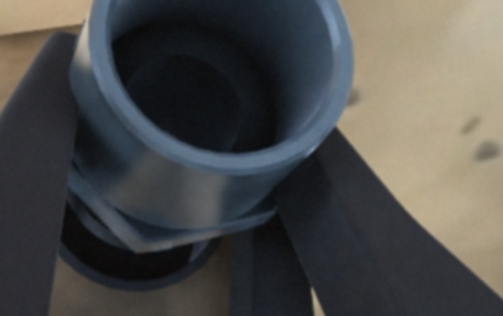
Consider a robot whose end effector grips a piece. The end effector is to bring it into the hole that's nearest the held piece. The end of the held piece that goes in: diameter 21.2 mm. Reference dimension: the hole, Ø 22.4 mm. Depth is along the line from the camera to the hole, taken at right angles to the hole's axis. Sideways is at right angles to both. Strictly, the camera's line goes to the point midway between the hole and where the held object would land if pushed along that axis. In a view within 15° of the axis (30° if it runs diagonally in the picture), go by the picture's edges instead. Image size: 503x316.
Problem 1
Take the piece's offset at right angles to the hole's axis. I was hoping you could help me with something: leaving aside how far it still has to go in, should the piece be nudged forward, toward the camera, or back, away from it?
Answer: forward

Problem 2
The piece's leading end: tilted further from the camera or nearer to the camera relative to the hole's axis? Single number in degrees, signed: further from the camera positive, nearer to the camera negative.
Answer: 1

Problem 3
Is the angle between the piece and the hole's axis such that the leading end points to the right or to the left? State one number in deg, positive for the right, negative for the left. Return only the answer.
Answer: -1

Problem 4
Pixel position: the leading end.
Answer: [142, 173]

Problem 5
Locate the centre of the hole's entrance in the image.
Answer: [134, 194]

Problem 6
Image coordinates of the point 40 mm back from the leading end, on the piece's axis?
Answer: [220, 50]

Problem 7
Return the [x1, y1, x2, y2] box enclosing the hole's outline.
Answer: [46, 112, 220, 280]

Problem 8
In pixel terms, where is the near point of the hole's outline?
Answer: [93, 269]

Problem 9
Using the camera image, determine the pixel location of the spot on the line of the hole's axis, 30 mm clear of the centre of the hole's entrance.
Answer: [182, 108]

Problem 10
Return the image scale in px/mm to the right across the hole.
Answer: 7.8

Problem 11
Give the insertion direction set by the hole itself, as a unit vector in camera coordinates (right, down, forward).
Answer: [-0.25, 0.36, 0.90]

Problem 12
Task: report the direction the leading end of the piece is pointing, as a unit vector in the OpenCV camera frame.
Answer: [-0.26, 0.34, 0.90]

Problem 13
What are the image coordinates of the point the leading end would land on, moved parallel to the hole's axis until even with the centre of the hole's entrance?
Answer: [138, 180]

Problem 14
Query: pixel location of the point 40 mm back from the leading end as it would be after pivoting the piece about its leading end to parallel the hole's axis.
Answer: [215, 40]
